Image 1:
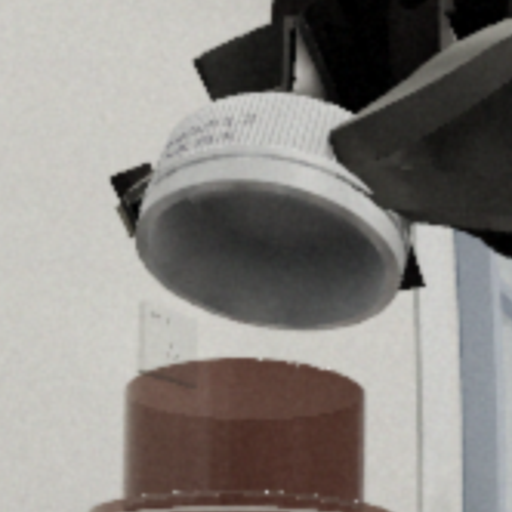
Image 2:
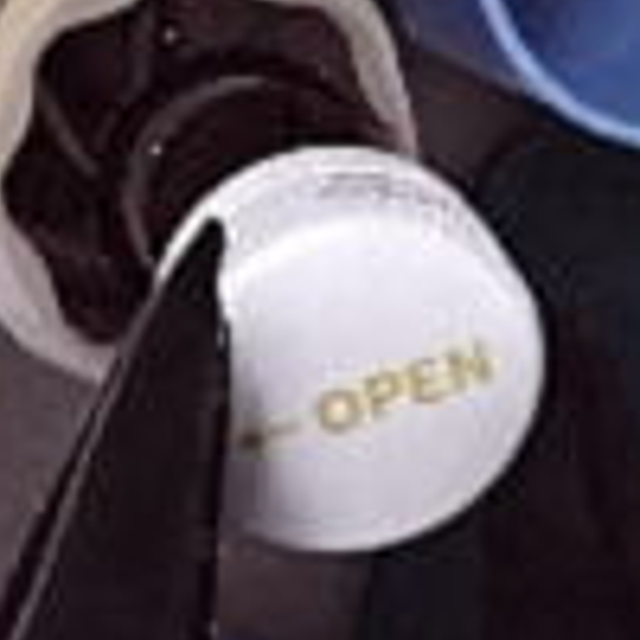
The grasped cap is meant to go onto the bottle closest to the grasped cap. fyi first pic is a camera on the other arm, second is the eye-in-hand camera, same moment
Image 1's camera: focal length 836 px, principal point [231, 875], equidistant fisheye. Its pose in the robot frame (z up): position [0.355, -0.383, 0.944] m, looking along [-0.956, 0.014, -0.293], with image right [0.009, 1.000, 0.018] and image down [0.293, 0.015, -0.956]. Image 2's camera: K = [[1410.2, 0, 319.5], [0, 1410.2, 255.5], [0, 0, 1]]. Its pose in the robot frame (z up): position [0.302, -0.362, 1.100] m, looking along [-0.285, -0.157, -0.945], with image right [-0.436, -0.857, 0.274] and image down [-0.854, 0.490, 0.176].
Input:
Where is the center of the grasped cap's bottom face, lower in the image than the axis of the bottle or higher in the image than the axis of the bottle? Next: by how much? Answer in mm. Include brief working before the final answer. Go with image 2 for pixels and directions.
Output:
Leading end at [325, 309], bottle at [269, 212]
Gap along the axis ≈ 17.6 mm
Pushed straight on, it lands at [275, 271]
Its miss has a component of 59.0 px down in the image
Scale that way ≈ 10.12 px/mm
Offset = 59.0 / 10.12 = 5.8 mm
So: Lower, 5.8 mm
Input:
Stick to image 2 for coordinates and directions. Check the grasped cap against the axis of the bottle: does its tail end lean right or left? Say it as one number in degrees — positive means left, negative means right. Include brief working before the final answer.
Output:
Leading end at [325, 309]
10 mm back along its center line: [349, 365]
If it were straight, that would be at [360, 336]
The difference has a component of 10.0 px left
At about 12.06 px/mm, that's 10.0 / 12.06 = 0.8 mm
Its tail end leans asin(0.8 / 10) = 5° that way, so its leading end points right
So: +5
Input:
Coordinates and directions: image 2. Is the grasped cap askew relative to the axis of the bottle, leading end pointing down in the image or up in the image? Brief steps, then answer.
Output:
Leading end at [325, 309]
10 mm back along its center line: [349, 365]
If it were straight, that would be at [360, 336]
The difference has a component of 29.7 px down in the image
At about 12.23 px/mm, that's 29.7 / 12.23 = 2.4 mm
Its tail end leans asin(2.4 / 10) = 14° that way, so its leading end points up in the image
So: Up
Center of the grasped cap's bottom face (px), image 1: [265, 264]
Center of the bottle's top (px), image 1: [245, 391]
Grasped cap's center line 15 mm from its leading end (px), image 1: [289, 174]
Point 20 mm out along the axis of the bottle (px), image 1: [248, 225]
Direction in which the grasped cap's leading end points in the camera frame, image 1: [-0.20, 0.97, 0.11]
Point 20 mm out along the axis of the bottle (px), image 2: [326, 247]
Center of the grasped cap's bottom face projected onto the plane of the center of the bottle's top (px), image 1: [263, 405]
